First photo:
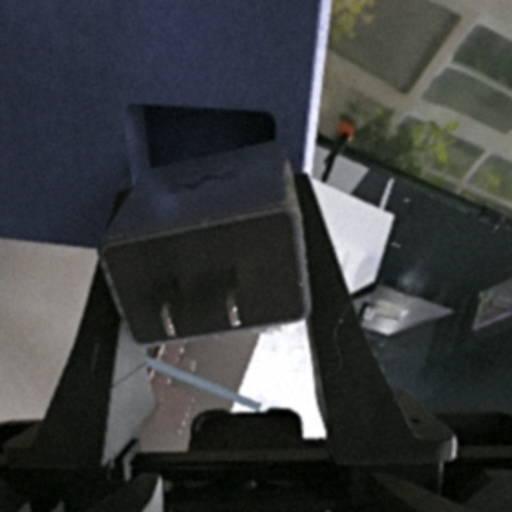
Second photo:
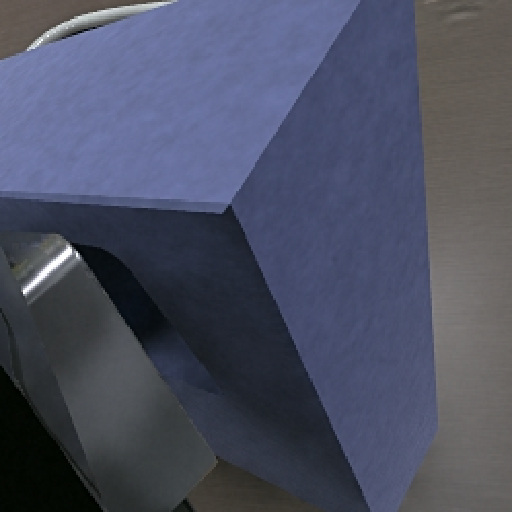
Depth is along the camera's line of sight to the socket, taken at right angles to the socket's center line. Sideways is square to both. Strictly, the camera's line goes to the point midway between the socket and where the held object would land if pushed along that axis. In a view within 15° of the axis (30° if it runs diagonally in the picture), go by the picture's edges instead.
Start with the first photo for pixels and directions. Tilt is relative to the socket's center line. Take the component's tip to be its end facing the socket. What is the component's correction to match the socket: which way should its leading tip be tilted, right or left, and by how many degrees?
Right, 5 degrees
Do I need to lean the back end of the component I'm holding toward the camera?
No.
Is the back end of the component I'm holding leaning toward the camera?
Yes.
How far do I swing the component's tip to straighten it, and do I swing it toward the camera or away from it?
13°, toward the camera
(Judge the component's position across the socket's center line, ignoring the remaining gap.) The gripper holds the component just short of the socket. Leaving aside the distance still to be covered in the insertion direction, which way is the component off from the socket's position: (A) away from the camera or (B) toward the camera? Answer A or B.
A
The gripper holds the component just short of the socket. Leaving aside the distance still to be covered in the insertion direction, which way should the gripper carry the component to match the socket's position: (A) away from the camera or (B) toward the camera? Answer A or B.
B
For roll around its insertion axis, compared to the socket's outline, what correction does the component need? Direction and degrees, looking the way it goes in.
Clockwise 13°
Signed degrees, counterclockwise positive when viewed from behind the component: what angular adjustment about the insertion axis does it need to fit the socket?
-13
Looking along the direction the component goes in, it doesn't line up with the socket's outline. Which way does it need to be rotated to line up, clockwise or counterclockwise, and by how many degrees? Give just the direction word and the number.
clockwise 13
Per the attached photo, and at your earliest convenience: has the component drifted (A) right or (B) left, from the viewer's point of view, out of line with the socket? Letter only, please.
A
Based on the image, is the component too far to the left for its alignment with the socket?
No
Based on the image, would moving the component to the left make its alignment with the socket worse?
No
